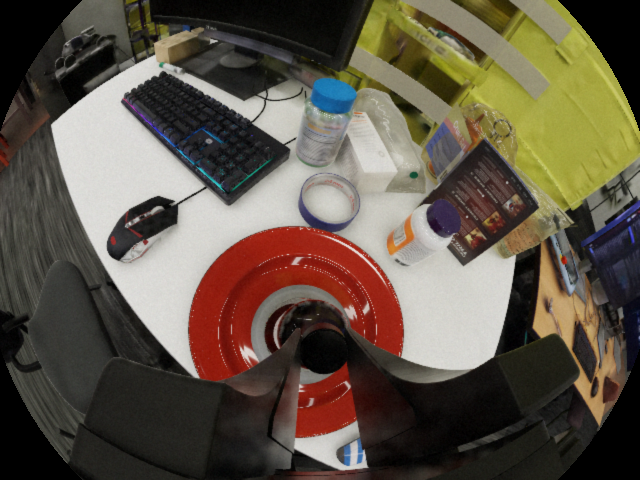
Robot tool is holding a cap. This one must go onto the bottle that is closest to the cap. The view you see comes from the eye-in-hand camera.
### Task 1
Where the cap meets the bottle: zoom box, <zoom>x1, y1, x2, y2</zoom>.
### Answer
<zoom>280, 290, 380, 390</zoom>
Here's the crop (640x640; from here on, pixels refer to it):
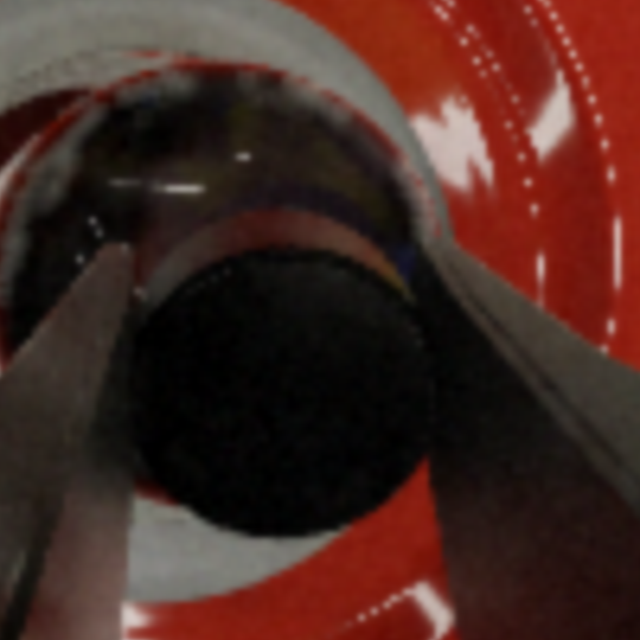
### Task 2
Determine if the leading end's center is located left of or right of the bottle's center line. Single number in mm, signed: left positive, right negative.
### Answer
+4
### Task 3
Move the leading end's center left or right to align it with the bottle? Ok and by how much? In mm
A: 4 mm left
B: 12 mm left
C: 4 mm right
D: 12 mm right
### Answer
C
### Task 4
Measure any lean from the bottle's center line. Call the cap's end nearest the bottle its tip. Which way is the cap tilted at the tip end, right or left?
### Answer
Right
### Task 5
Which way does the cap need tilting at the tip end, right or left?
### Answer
Left
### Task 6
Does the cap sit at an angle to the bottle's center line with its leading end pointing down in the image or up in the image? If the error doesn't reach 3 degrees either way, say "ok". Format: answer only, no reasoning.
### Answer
up
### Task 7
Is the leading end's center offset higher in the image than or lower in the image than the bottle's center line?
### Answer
lower
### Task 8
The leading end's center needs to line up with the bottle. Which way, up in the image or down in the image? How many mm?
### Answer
5 mm up
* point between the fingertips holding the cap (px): (263, 272)
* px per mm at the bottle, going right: 9.6
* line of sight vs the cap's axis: 13.4 degrees
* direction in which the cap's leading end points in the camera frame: [-0.04, 0.22, 0.98]
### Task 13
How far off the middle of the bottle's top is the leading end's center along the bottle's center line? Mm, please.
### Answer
Can't tell exactly from nearly end-on: about 0 to 16 mm. A side view would settle it.
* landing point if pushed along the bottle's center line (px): (255, 340)
